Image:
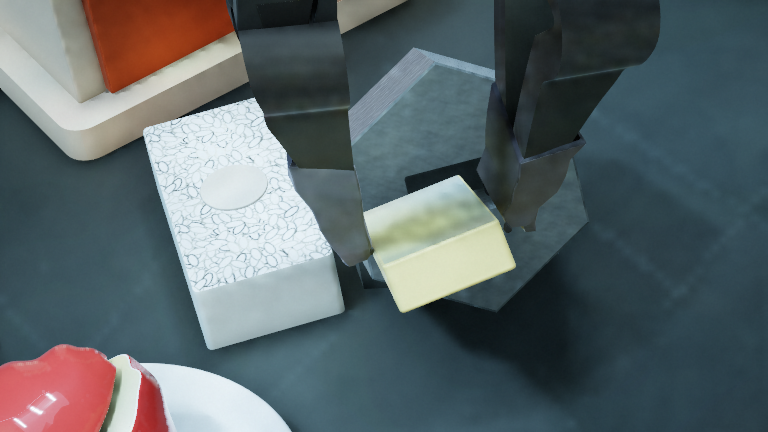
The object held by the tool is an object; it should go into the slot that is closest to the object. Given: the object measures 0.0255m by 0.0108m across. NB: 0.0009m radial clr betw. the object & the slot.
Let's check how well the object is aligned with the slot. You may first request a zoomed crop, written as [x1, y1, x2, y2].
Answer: [180, 12, 600, 432]
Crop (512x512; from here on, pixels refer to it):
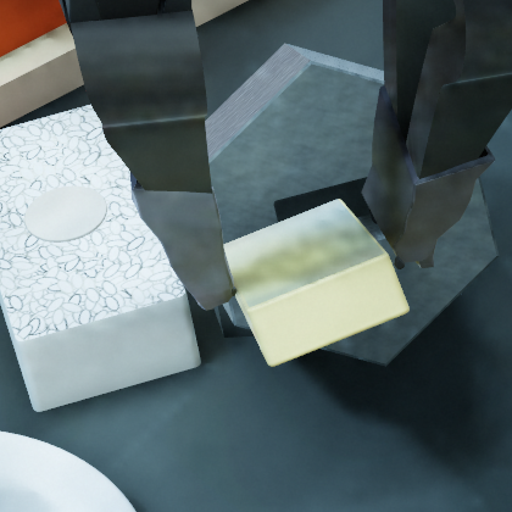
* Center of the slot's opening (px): (348, 214)
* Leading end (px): (288, 248)
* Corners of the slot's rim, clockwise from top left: (272, 201), (409, 165), (424, 228), (288, 263)
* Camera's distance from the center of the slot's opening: 62.5 cm
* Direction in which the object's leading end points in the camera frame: [-0.08, -0.14, 0.99]
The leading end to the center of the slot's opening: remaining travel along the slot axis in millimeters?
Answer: Unclear from nearly end-on: roughly 0 to 40 mm. A side view would settle it.
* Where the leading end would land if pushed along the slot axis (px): (282, 240)
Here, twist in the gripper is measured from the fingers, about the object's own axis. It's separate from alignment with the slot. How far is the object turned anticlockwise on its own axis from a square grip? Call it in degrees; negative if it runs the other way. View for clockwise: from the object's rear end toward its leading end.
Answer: +14
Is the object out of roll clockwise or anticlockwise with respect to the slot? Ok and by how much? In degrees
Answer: 7 deg anticlockwise
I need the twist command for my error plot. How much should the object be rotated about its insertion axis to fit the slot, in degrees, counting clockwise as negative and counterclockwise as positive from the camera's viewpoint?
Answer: -7°
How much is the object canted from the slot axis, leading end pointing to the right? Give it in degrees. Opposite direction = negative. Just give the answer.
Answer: +1
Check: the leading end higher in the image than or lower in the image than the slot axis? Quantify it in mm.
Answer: 4.8 mm lower
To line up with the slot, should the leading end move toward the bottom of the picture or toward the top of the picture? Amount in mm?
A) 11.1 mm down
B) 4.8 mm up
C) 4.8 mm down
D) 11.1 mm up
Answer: B
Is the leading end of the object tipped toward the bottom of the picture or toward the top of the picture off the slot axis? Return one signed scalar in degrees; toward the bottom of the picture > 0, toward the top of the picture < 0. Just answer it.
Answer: 0
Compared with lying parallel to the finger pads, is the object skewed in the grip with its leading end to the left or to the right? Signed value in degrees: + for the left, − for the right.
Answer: -4
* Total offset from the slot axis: 13.8 mm
